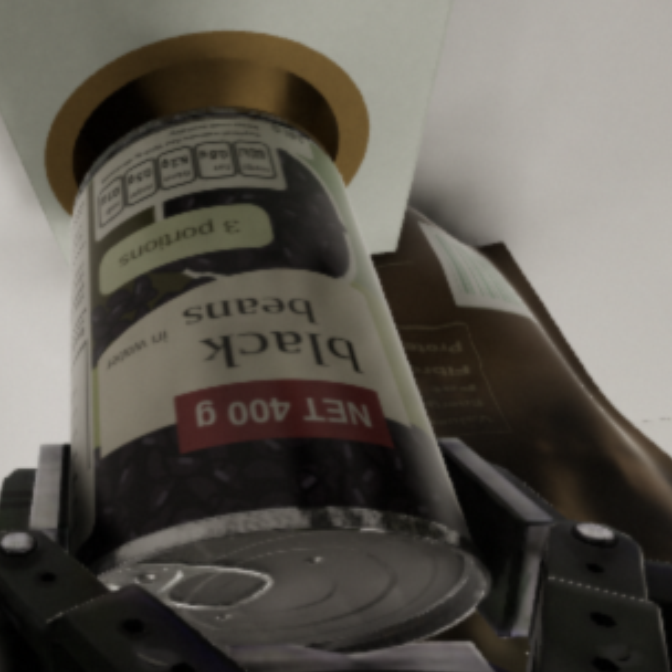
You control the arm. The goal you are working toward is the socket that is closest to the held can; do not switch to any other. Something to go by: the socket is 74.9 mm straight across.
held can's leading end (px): [203, 219]
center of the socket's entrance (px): [202, 164]
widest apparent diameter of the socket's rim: 268 px
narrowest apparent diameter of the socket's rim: 181 px
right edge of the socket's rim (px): [338, 146]
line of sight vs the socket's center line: 48 deg
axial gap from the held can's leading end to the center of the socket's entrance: 20.1 mm
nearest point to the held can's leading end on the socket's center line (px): [208, 220]
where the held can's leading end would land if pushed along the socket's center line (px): [198, 163]
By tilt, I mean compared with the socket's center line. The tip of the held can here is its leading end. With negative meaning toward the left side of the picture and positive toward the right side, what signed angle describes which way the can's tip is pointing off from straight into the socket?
-3°
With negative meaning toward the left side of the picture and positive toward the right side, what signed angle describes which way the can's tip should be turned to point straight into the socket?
+3°
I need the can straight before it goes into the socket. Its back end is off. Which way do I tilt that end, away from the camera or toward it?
Away from the camera.
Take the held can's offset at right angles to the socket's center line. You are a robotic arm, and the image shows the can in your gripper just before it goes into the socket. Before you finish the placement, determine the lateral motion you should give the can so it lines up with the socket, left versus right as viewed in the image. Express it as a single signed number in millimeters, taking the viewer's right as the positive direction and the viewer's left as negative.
+1.1 mm
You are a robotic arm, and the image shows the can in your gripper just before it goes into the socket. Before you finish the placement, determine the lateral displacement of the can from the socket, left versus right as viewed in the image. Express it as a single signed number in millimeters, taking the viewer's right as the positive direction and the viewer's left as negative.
-1.1 mm
